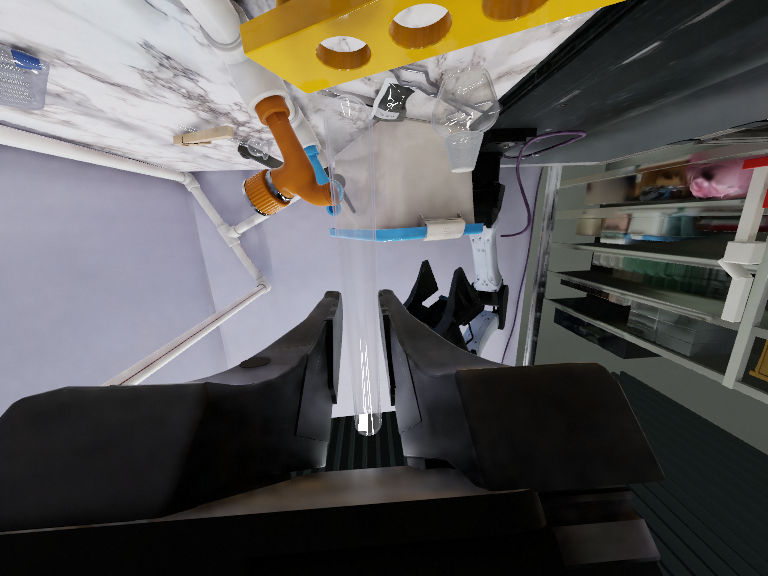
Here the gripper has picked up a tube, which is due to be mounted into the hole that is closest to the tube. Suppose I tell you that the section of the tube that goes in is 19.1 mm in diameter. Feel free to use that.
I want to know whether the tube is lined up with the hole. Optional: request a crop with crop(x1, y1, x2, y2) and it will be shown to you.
crop(190, 0, 510, 320)
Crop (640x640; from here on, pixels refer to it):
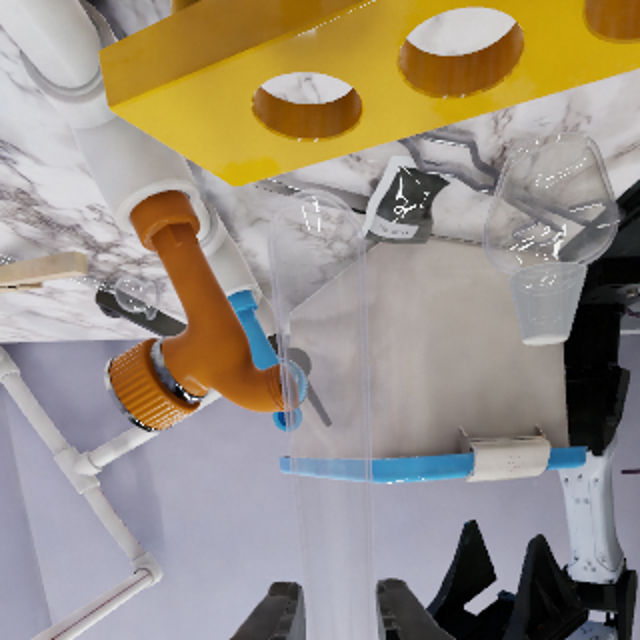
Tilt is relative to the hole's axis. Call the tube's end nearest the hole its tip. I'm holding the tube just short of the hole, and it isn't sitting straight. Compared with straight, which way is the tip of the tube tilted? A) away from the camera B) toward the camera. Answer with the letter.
B
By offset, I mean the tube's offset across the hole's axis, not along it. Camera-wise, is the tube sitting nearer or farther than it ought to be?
nearer
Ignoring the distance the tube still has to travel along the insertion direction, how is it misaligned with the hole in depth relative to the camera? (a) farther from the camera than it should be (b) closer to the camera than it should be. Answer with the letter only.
b
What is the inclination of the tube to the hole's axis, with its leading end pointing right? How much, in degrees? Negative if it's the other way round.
0.0
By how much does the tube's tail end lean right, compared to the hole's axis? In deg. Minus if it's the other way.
0.0
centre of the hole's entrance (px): [308, 110]
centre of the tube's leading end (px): [313, 189]
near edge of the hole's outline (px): [306, 73]
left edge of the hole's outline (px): [253, 109]
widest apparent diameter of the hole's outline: 109 px
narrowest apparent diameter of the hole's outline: 67 px
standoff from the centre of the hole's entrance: 18.3 mm
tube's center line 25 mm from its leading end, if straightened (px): [322, 330]
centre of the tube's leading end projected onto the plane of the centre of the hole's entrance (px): [305, 75]
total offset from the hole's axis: 10.4 mm
